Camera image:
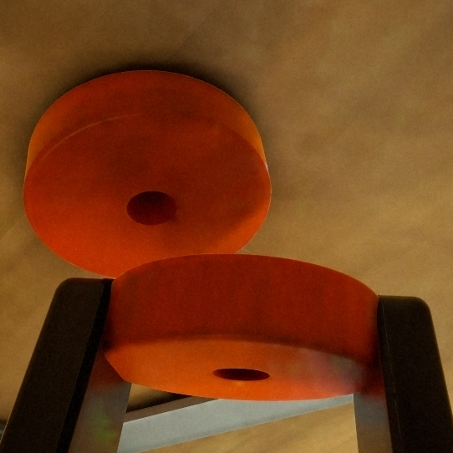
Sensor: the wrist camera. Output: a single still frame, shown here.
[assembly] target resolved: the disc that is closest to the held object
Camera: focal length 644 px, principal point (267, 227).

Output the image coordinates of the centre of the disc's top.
(152, 209)
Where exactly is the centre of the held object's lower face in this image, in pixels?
(245, 300)
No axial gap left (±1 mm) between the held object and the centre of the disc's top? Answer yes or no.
no
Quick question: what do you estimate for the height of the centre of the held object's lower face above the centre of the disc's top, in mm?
18
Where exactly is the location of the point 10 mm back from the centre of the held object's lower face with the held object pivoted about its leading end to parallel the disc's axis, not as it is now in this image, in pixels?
(256, 366)
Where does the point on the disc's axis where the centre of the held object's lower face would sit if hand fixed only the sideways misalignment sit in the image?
(157, 305)
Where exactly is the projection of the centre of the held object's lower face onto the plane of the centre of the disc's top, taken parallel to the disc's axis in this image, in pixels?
(230, 207)
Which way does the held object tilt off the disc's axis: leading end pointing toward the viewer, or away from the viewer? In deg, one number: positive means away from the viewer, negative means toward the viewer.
-16.7
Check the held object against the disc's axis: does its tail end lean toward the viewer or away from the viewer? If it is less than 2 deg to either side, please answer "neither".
away
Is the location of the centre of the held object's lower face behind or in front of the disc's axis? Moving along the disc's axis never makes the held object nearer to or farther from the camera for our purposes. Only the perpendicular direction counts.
behind
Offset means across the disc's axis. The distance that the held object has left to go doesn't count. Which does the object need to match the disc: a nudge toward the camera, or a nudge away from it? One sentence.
It needs a nudge toward the camera.
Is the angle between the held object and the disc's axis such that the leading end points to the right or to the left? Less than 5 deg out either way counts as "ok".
right
